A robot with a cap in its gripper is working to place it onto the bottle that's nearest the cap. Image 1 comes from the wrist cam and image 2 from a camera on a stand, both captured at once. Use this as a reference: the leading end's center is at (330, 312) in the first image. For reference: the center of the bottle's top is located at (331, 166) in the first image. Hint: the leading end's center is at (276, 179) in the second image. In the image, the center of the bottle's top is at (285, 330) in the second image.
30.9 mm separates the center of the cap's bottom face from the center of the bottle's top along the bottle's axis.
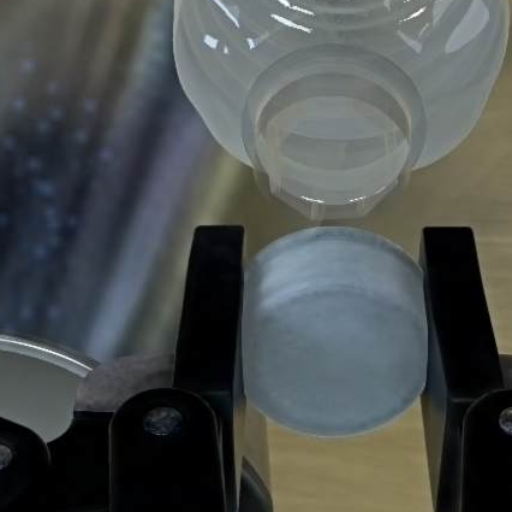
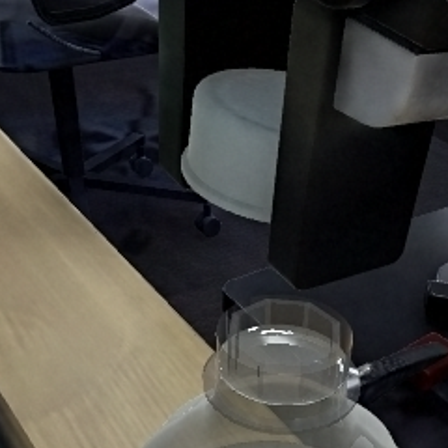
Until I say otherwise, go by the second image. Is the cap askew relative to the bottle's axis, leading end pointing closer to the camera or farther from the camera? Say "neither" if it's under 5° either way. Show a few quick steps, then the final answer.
Leading end at (276, 179)
10 mm back along its center line: (285, 115)
If it were straight, that would be at (279, 115)
The difference has a component of 0.1 px farther from the camera
At about 2.63 px/mm, that's 0.1 / 2.63 = 0.0 mm
Its rear end leans asin(0.0 / 10) = 0° that way
Answer: neither

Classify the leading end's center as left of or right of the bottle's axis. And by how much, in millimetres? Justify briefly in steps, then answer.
Leading end at (276, 179), bottle at (285, 330)
Gap along the axis ≈ 30.9 mm
Pushed straight on, it lands at (268, 340)
Its miss has a component of 16.4 px left
Scale that way ≈ 5.49 px/mm
Offset = 16.4 / 5.49 = 3.0 mm
Answer: 3.0 mm left

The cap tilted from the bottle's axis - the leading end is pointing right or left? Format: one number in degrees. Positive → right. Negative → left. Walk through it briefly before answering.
Leading end at (276, 179)
10 mm back along its center line: (285, 115)
If it were straight, that would be at (279, 115)
The difference has a component of 6.2 px right
At about 6.87 px/mm, that's 6.2 / 6.87 = 0.9 mm
Its rear end leans asin(0.9 / 10) = 5° that way, so its leading end points left
Answer: -5

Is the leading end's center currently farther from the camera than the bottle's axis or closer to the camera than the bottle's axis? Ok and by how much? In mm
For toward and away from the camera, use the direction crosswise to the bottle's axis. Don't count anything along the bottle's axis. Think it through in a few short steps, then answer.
The second image: leading end at (276, 179), bottle at (285, 330)
The first image: leading end at (330, 312), bottle at (331, 166)
Let g be the gap along the axis, d the offset away from the second image's camera, and s the offset to the right in the second image
s ≈ -3.0 mm
In the second image it looks 23.1 mm out along the axis: 0.81 g + 0.58 d + 0.01 s = 23.1
In the first image it looks 20.5 mm out along the axis: 0.55 g - 0.48 d - 0.68 s = 20.5
Solving: g = 30.8 mm, d = -3.2 mm
Answer: 3.2 mm closer
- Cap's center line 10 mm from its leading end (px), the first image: (332, 355)
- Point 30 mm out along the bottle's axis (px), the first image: (325, 284)
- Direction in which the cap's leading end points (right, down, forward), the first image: [0.04, -0.55, 0.84]
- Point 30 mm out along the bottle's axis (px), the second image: (295, 177)
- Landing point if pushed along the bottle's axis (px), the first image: (336, 189)

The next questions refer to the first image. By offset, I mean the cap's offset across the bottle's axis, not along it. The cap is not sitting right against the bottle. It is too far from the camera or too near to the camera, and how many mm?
Too far from the camera, by 4.3 mm.

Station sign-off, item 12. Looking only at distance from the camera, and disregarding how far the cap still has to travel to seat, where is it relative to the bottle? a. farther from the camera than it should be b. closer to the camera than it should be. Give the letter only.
a
